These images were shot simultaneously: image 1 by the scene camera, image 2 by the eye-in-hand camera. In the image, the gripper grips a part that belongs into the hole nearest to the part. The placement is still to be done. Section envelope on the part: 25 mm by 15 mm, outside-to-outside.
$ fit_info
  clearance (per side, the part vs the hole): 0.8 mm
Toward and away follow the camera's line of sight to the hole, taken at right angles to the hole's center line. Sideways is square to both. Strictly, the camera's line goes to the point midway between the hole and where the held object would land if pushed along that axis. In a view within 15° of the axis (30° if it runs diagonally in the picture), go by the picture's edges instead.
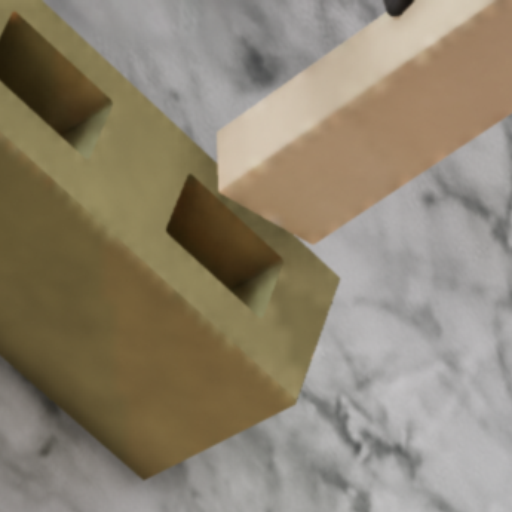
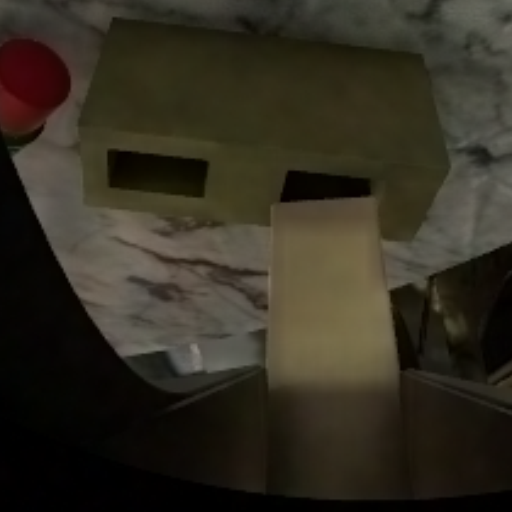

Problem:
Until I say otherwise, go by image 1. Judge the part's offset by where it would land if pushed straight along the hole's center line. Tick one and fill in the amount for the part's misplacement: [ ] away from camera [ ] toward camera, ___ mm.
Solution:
Away from camera, 4 mm

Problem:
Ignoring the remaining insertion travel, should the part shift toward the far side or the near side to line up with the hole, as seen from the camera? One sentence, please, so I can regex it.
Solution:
It should shift toward the near side.

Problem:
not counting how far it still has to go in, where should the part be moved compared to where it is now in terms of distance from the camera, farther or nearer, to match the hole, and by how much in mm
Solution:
nearer, 4 mm

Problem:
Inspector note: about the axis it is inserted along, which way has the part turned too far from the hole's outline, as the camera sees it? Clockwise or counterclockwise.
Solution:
counterclockwise

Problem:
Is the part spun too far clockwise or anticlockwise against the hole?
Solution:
anticlockwise

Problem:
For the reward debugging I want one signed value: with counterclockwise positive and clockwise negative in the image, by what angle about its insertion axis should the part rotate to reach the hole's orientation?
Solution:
-17°

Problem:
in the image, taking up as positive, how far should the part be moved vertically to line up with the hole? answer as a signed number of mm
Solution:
-6 mm

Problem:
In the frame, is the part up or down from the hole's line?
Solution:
It's up from the line in the frame.

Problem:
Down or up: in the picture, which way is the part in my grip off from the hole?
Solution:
up

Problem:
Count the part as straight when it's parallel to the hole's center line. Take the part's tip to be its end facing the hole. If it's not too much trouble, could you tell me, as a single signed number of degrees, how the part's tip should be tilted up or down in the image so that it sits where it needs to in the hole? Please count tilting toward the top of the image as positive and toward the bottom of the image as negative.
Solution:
+4°

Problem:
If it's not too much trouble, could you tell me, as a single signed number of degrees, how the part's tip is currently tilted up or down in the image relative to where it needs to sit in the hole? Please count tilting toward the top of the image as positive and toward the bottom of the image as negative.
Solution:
-4°

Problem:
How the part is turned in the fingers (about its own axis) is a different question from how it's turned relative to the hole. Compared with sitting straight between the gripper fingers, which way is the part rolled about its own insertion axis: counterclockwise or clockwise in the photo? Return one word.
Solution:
counterclockwise

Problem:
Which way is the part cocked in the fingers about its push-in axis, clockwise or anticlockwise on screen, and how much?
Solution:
anticlockwise, 5°

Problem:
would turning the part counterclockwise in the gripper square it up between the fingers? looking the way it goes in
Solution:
no

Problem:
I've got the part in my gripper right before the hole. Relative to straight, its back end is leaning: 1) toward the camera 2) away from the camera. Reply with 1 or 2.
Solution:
2
